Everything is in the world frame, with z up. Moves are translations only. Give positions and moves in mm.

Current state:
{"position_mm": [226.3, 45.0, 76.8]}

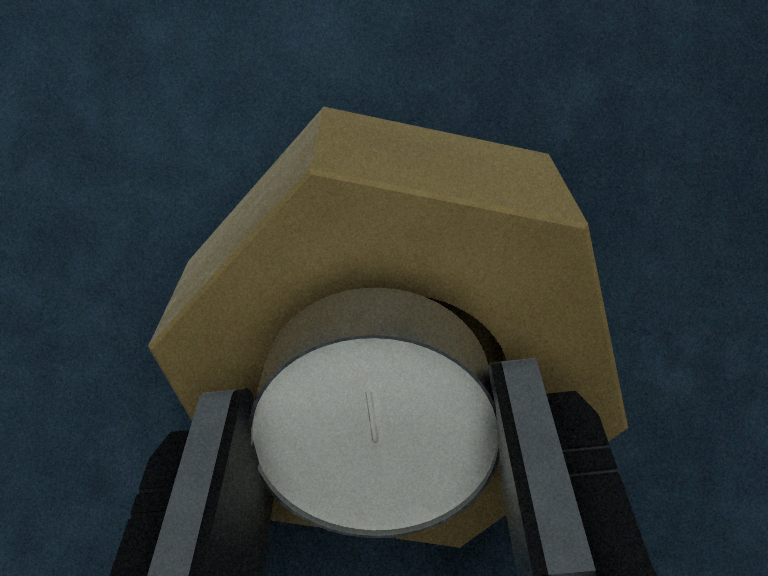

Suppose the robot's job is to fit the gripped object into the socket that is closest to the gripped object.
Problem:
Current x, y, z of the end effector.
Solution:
[226.3, 45.0, 76.8]
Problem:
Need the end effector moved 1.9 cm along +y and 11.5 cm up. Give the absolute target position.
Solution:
[226.3, 64.0, 191.8]
